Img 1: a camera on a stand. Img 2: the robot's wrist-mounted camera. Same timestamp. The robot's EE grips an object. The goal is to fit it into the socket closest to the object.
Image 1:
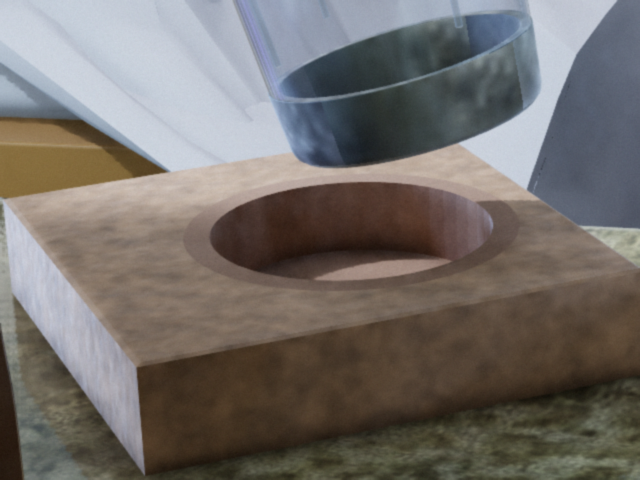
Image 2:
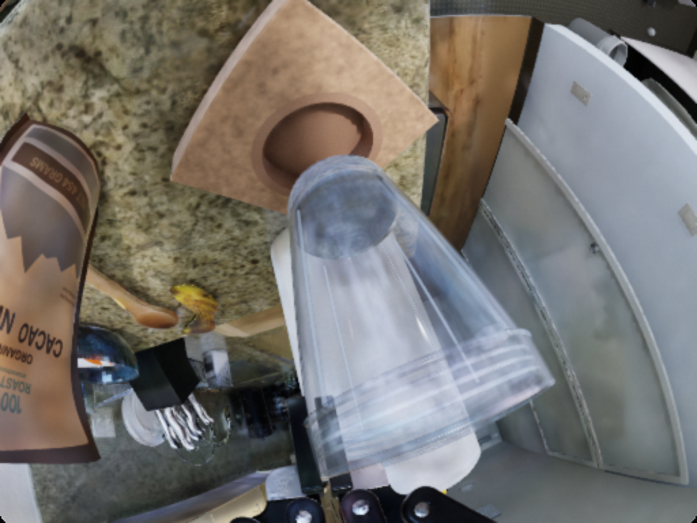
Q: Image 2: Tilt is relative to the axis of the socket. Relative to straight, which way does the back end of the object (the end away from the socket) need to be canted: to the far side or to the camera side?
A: Far side

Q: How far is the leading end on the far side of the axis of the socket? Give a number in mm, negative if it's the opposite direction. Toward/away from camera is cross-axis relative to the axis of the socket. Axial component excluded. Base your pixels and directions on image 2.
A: 20.4

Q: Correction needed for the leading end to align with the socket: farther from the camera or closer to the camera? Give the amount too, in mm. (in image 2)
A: Closer, 20.4 mm
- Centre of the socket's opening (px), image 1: (350, 228)
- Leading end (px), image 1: (419, 125)
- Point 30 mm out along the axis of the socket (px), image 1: (346, 127)
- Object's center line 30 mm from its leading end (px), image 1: (390, 22)
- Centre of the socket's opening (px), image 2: (319, 151)
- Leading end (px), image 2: (339, 199)
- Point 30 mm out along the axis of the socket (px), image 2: (330, 180)
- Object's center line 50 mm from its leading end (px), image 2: (360, 249)
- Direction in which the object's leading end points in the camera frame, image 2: [-0.27, -0.71, 0.65]
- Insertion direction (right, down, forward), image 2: [-0.30, -0.84, 0.45]
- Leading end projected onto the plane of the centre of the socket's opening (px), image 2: (327, 170)
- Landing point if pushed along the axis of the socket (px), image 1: (422, 229)
